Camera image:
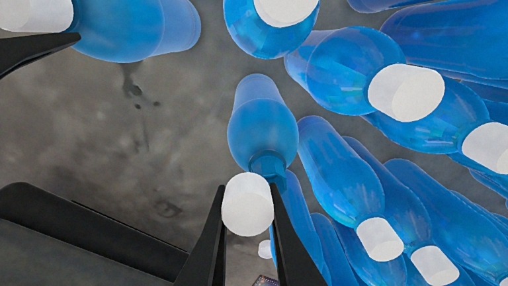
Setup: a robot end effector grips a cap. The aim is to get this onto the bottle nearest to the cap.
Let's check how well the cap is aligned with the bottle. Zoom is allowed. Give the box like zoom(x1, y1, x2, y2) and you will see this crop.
zoom(190, 130, 340, 280)
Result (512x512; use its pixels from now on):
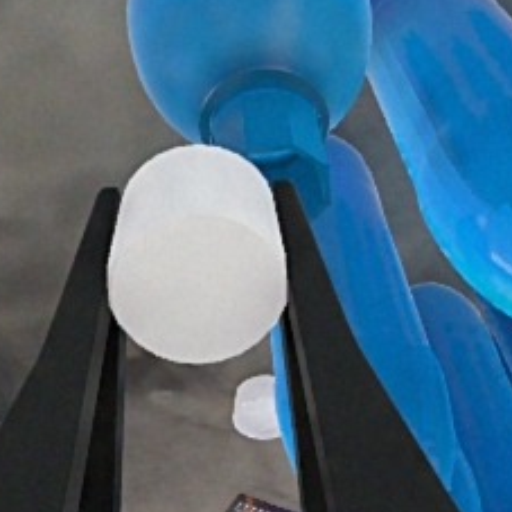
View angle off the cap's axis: 30°
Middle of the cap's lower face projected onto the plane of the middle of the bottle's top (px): x=197, y=185
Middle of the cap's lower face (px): x=197, y=216
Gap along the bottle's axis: 1.0 cm
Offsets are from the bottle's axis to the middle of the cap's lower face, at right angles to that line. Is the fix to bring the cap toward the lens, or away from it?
Away from the lens, 3 mm.
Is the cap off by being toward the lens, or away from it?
Toward the lens, 3 mm.
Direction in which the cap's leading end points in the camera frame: [-0.03, -0.27, 0.96]
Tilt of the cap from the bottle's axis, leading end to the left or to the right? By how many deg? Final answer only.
Left, 1°
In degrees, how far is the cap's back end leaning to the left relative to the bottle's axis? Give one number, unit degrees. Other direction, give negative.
-1
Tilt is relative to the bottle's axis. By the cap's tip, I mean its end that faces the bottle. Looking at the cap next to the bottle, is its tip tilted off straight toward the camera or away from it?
Its tip is tilted off away from the camera.
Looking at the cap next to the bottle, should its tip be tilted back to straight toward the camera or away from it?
Its tip should be tilted back toward the camera.
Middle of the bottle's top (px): x=274, y=192
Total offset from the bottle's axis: 1.6 cm
